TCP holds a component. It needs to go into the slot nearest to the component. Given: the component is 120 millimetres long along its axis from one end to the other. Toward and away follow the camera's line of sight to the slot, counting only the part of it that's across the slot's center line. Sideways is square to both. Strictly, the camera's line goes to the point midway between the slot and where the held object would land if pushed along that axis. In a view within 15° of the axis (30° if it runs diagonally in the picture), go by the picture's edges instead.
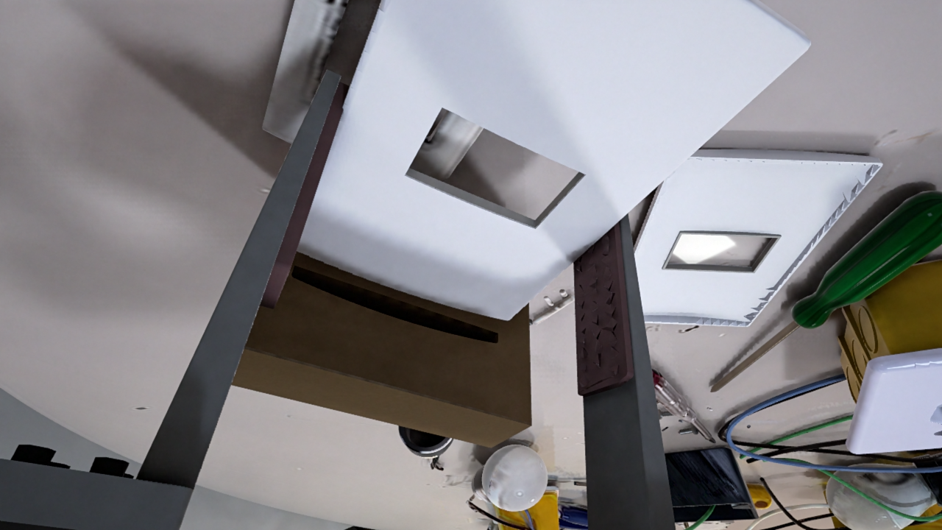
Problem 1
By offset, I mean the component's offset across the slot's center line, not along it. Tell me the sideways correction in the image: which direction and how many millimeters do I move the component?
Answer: Right, 3.7 mm
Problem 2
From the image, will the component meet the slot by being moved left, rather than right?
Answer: No
